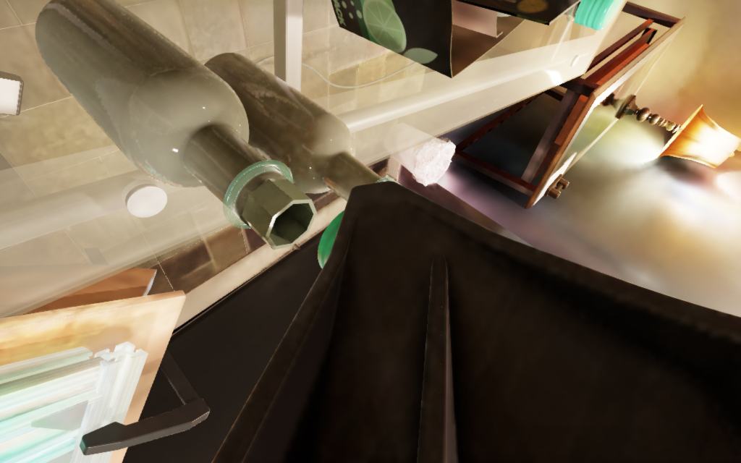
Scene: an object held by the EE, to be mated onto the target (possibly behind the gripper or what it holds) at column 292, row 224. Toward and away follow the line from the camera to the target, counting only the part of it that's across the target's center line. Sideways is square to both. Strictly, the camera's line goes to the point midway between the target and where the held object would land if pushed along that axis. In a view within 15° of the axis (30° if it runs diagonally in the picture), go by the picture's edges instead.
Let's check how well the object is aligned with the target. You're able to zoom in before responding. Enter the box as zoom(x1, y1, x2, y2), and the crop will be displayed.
zoom(210, 70, 440, 300)
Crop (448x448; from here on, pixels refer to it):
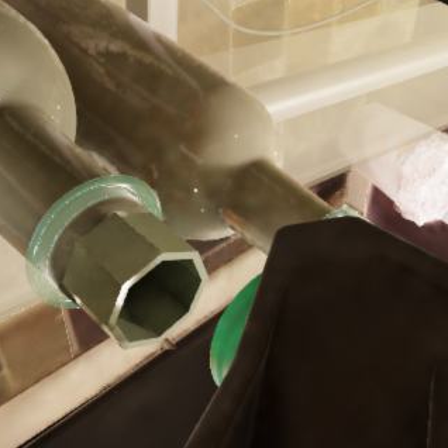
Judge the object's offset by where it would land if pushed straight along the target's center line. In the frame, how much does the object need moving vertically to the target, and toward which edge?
9.0 mm, toward the bottom edge
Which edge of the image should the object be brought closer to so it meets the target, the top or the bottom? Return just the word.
bottom
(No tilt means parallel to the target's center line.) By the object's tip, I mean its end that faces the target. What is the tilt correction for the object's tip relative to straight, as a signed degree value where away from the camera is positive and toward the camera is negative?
-16.6°
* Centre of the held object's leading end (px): [283, 332]
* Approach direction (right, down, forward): [-0.71, -0.57, 0.41]
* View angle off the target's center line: 55.5°
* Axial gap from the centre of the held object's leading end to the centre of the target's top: 20.7 mm
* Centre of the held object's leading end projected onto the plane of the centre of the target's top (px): [196, 259]
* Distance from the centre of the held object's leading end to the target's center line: 9.0 mm
